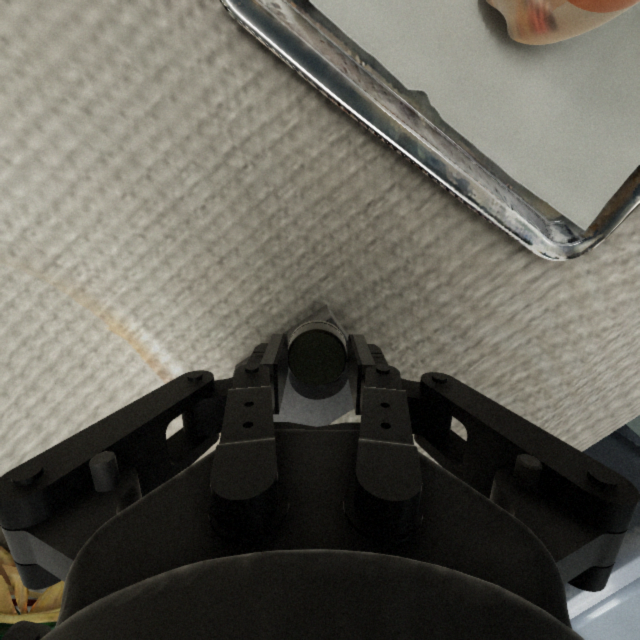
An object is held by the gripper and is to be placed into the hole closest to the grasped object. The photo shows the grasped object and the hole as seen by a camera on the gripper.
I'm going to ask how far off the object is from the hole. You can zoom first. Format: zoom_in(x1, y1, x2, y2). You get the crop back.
zoom_in(220, 230, 420, 430)
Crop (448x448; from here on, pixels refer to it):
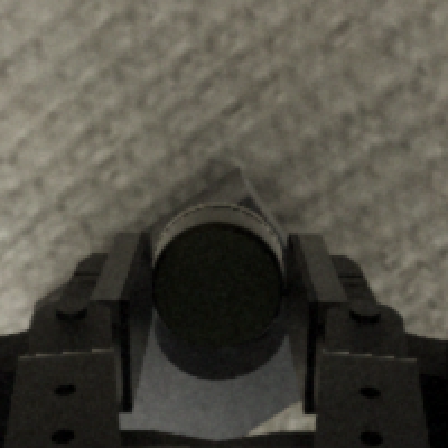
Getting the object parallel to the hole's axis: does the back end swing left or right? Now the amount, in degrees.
right, 5 degrees
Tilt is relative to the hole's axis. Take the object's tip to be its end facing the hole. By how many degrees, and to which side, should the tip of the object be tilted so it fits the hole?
5° to the left
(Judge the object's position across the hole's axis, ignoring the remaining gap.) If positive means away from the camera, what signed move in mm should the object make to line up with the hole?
+19.0 mm
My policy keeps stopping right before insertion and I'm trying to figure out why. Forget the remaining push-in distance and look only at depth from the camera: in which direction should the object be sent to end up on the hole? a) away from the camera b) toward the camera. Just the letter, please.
a
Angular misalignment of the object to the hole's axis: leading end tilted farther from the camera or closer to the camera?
farther
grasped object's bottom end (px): x=218, y=264
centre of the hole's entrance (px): x=222, y=321
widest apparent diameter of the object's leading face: 129 px
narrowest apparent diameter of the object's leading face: 122 px
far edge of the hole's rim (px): x=235, y=378
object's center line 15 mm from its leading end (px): x=217, y=284
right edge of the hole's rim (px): x=288, y=305
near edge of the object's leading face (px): x=205, y=202
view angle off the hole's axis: 30 degrees
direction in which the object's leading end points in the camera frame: [0.00, -0.23, 0.97]
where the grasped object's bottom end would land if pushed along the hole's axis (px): x=216, y=255
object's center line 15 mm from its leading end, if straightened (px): x=225, y=291
